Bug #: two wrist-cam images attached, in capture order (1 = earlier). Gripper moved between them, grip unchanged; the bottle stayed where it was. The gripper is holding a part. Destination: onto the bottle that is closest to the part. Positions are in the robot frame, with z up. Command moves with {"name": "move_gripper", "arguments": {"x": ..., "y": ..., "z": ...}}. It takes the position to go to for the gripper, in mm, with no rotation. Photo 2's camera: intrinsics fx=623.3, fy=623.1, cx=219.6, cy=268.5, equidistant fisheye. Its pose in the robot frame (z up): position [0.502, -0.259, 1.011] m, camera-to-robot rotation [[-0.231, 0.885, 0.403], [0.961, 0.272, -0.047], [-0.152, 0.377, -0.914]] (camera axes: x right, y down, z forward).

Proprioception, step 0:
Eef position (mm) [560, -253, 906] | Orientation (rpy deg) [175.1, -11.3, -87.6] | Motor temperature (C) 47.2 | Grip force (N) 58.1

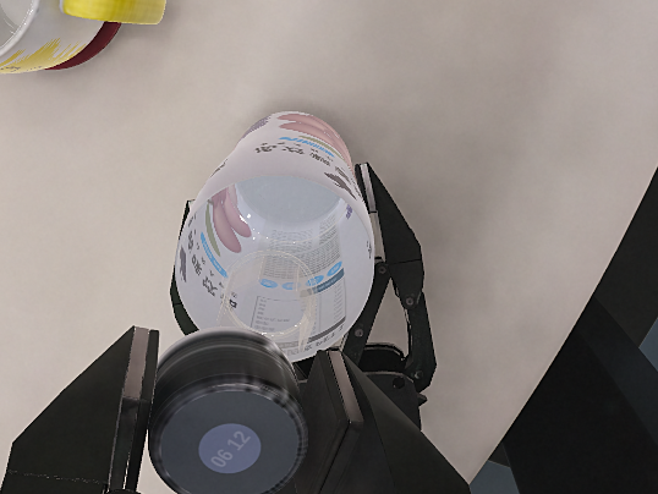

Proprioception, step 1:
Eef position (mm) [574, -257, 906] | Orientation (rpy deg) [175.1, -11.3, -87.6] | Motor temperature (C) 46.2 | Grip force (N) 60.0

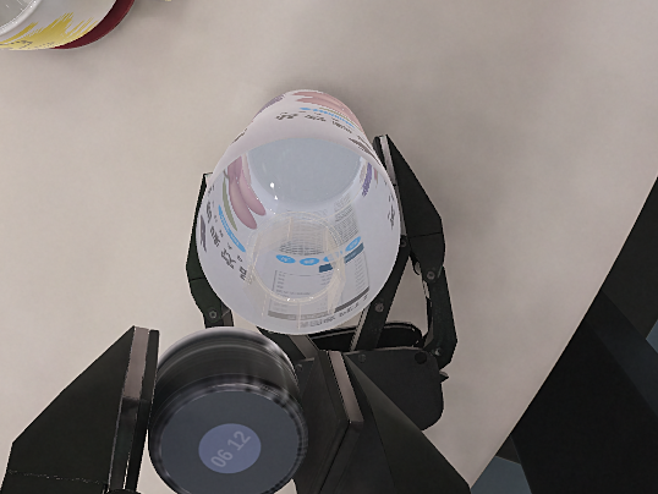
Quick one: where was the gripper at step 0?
[560, -253, 906]
